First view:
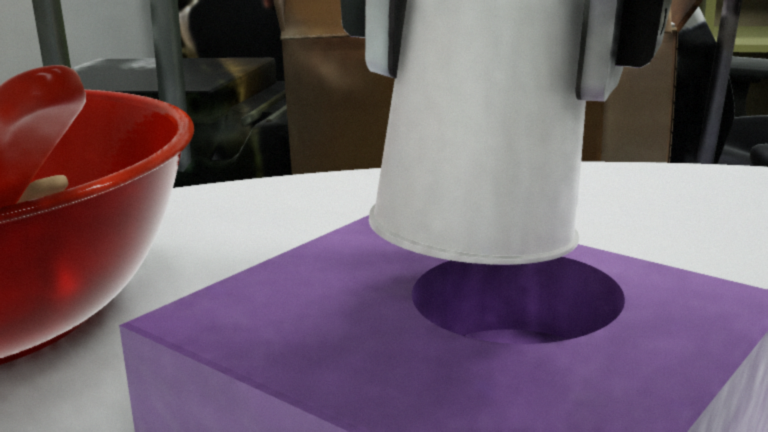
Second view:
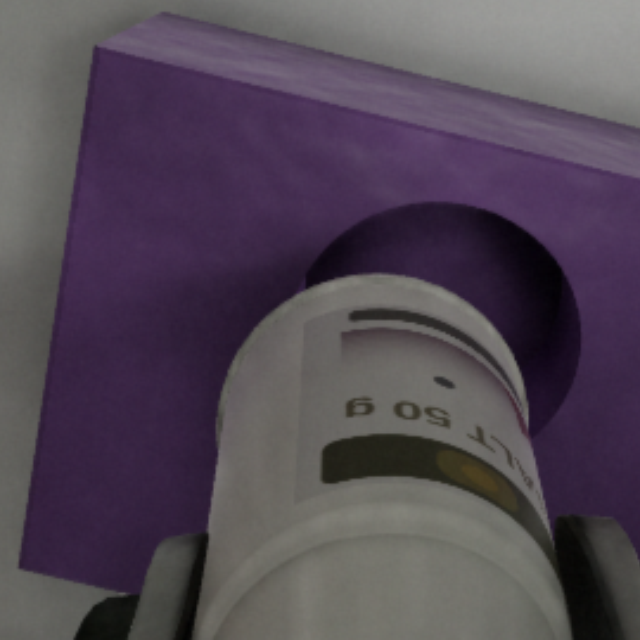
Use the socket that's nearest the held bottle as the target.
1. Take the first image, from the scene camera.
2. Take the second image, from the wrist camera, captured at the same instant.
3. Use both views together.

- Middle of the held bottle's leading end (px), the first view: (472, 231)
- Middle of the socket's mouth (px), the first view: (516, 292)
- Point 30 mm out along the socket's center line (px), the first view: (520, 165)
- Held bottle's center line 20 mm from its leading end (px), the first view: (482, 142)
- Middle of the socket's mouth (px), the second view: (433, 344)
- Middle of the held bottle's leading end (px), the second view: (373, 422)
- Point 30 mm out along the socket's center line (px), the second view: (435, 453)
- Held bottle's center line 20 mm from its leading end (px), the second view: (374, 497)
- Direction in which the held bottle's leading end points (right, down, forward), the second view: [-0.02, -0.21, 0.98]
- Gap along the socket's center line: 15.2 mm
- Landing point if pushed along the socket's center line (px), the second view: (378, 370)
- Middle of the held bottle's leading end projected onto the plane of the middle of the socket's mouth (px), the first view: (471, 294)
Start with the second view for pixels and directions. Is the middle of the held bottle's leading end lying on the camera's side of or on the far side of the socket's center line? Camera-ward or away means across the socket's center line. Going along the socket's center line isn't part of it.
Far side
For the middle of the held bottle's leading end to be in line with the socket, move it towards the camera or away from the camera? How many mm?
5.3 mm towards
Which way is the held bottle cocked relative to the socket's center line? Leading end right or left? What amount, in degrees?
4° left
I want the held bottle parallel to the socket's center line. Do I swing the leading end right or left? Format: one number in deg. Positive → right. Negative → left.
4
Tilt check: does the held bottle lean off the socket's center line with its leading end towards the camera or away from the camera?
Away
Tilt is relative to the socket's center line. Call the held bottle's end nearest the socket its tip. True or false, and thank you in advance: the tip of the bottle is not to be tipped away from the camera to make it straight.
True
